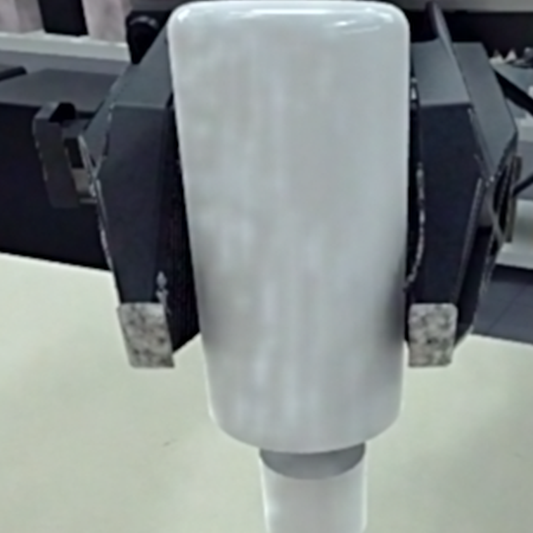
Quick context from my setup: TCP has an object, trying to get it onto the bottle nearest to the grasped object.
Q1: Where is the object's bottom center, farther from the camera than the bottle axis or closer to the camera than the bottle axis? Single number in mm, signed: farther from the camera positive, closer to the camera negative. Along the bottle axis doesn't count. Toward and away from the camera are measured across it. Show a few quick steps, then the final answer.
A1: Bottom at [307, 404], bottle at [312, 442]
Gap along the axis ≈ 7.8 mm
Pushed straight on, it lands at [309, 455]
Its miss has a component of 13.2 px closer to the camera
Scale that way ≈ 4.32 px/mm
Offset = 13.2 / 4.32 = 3.1 mm
So: -3.1

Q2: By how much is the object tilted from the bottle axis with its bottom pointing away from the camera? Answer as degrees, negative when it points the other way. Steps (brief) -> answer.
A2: Bottom at [307, 404]
30 mm back along its center line: [295, 146]
If it were straight, that would be at [294, 152]
The difference has a component of 6.4 px farther from the camera
At about 2.74 px/mm, that's 6.4 / 2.74 = 2.3 mm
Its rear end leans asin(2.3 / 30) = 4° that way, so its bottom points closer to the camera
So: -4

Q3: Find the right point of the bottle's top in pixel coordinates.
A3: [366, 440]

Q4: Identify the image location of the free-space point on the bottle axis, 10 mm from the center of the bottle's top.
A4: [309, 377]

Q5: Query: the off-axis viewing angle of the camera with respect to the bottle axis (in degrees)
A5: 56
